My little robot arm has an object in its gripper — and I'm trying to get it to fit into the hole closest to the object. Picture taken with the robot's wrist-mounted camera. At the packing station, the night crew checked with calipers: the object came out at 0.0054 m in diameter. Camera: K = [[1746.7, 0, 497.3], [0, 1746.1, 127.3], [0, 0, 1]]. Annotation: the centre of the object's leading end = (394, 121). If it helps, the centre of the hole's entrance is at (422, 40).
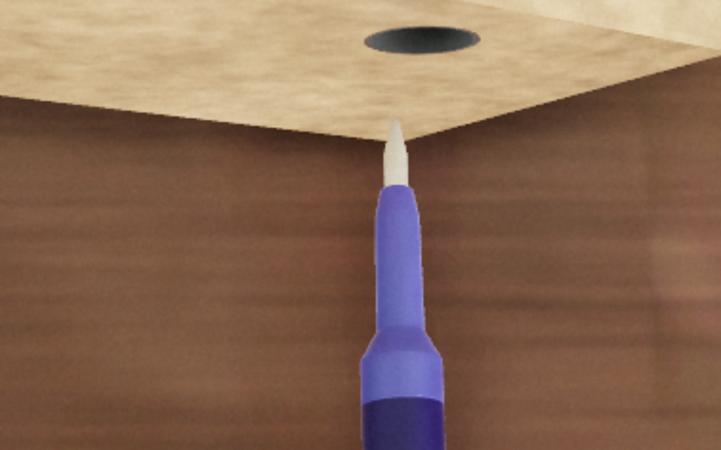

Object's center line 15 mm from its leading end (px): (400, 332)
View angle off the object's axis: 68 degrees
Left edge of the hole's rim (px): (369, 42)
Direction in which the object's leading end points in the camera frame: [-0.05, -0.93, 0.38]

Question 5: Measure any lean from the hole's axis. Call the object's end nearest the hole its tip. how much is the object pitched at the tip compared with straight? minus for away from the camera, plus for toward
-11°

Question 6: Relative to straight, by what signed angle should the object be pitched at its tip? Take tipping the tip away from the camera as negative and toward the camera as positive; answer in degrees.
+11°
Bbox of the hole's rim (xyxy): [369, 27, 474, 53]
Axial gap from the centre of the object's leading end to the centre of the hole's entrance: 5.0 mm
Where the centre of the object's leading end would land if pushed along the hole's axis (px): (392, 50)
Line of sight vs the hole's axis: 76 degrees

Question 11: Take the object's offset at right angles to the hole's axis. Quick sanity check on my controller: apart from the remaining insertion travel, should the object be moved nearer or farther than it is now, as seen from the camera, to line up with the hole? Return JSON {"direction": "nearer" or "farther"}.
{"direction": "nearer"}

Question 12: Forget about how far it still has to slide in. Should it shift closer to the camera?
Yes
